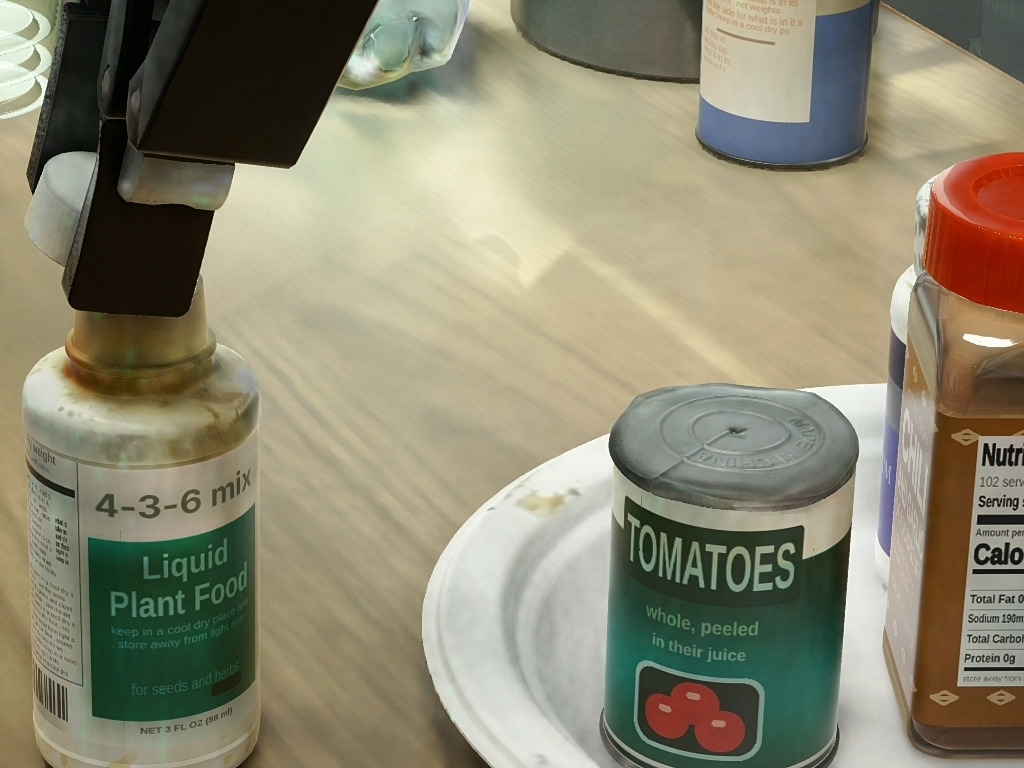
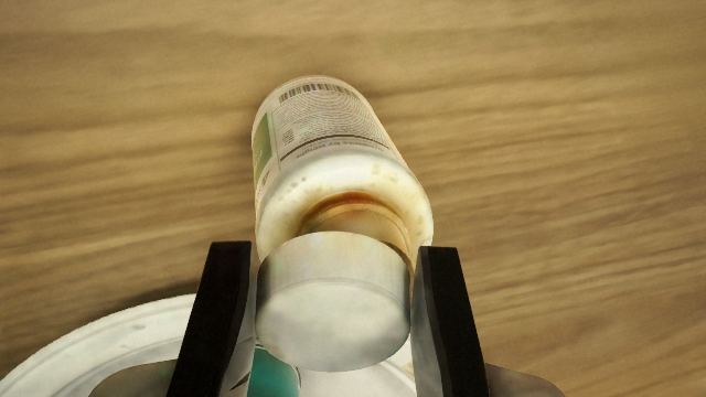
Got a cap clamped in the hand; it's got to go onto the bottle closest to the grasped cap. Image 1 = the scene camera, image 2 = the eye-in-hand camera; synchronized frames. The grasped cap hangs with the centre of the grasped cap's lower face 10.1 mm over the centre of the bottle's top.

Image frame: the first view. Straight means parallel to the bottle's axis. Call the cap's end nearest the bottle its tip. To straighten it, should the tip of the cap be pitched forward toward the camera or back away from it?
The tip should be pitched forward toward the camera.

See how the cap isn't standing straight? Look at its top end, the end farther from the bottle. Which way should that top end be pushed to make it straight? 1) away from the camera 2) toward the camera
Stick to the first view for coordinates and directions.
1

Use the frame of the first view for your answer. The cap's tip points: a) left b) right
a

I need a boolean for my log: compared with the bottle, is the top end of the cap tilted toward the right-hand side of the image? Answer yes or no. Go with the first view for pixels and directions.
yes

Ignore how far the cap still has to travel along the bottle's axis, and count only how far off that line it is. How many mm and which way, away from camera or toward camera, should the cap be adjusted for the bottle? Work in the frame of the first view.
9 mm away from the camera.
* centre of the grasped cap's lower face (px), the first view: [100, 247]
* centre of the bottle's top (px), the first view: [139, 280]
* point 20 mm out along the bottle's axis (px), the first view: [136, 174]
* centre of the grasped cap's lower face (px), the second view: [333, 281]
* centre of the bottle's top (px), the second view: [362, 285]
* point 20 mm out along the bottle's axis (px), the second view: [381, 346]
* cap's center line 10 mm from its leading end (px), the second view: [333, 325]
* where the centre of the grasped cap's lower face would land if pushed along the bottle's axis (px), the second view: [326, 253]
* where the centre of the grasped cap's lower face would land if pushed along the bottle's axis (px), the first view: [102, 301]
